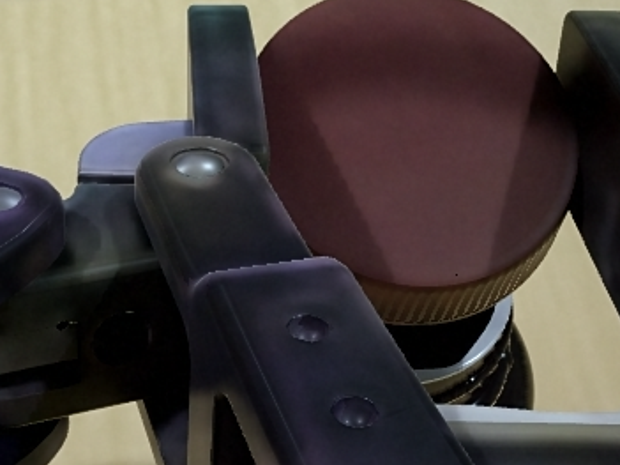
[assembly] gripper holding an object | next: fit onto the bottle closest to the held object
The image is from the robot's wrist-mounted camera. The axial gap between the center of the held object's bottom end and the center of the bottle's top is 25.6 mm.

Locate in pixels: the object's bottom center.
x=394, y=164

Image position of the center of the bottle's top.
x=384, y=274

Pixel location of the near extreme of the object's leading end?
x=370, y=321

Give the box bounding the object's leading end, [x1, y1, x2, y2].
[228, 22, 562, 326]

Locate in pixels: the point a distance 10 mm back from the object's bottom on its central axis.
x=408, y=128

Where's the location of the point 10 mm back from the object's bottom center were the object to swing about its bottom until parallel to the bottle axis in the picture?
x=401, y=108

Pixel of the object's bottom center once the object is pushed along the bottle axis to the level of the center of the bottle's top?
x=380, y=290

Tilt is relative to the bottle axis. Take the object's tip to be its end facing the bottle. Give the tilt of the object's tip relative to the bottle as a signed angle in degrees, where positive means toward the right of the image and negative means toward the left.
-6.4°

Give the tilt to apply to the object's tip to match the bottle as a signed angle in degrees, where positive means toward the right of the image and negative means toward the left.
+6.4°

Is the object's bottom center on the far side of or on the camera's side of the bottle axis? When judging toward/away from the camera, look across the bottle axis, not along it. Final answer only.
Camera's side

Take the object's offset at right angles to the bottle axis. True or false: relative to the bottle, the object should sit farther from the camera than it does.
True

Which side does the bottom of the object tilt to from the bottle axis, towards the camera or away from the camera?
Away

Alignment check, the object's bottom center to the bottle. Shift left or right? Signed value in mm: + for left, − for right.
-0.2
